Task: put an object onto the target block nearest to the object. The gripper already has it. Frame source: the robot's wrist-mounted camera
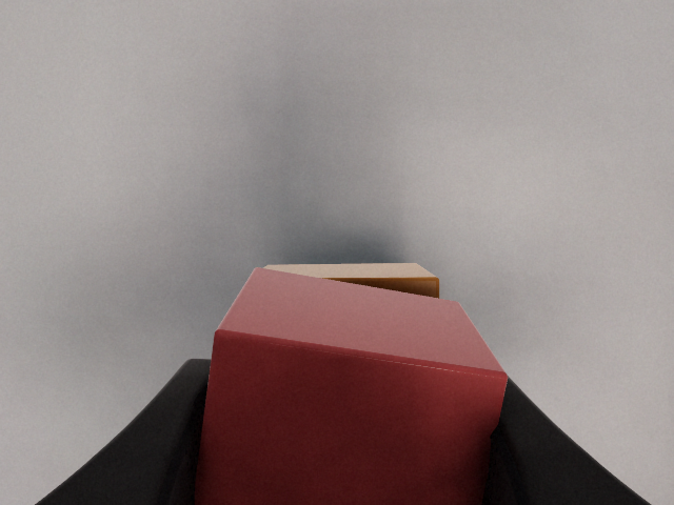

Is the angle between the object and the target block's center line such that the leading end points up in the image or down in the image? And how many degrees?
7° up
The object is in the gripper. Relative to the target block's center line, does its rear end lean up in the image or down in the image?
Down
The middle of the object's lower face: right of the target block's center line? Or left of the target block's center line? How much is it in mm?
0.5 mm left
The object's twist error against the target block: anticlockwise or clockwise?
The twist error is clockwise.
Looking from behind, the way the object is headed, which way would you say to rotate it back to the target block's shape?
Counterclockwise.
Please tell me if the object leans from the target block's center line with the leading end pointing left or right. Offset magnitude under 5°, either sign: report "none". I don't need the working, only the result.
none
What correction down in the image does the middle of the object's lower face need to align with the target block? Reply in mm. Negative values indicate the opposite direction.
0.4
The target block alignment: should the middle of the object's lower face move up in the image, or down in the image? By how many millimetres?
0.4 mm down
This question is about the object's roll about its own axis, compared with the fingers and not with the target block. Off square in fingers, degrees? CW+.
+8°
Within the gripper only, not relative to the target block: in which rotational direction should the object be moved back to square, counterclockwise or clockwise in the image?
Counterclockwise
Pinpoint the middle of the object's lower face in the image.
x=341, y=381
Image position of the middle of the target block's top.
x=343, y=373
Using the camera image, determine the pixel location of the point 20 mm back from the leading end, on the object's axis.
x=341, y=424
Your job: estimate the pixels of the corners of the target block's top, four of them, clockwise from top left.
x=244, y=277, x=441, y=276, x=440, y=467, x=247, y=469
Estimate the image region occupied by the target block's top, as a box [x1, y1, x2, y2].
[244, 276, 441, 469]
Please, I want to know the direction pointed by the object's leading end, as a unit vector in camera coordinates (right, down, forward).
[0.01, -0.18, 0.98]
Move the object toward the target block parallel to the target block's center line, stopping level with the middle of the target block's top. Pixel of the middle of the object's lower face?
x=341, y=371
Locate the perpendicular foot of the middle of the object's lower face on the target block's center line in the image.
x=344, y=383
